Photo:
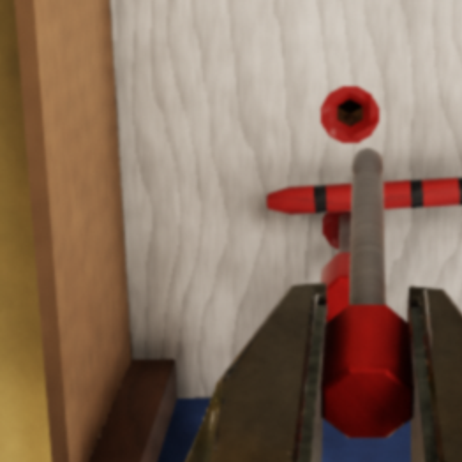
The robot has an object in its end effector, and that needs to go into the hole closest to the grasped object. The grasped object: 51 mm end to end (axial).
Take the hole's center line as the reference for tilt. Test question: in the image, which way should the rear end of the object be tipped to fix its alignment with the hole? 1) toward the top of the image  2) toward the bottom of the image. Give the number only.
1
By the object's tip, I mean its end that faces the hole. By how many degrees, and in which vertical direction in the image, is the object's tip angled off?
14° up
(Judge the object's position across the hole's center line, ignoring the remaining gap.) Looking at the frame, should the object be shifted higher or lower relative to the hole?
Lower
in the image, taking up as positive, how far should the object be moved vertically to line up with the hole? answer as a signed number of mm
-5 mm
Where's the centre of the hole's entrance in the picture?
(350,114)
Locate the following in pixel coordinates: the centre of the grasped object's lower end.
(367,152)
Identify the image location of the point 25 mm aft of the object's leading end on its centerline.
(367,256)
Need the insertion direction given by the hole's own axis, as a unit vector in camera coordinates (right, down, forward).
[-0.02, -0.25, 0.97]
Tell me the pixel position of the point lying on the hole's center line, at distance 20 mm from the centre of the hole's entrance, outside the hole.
(349,143)
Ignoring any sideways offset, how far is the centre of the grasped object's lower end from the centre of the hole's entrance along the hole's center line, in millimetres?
Unclear from nearly end-on: roughly 40 to 61 mm. A side view would settle it.
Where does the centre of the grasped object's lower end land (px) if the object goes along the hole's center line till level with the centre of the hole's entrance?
(364,84)
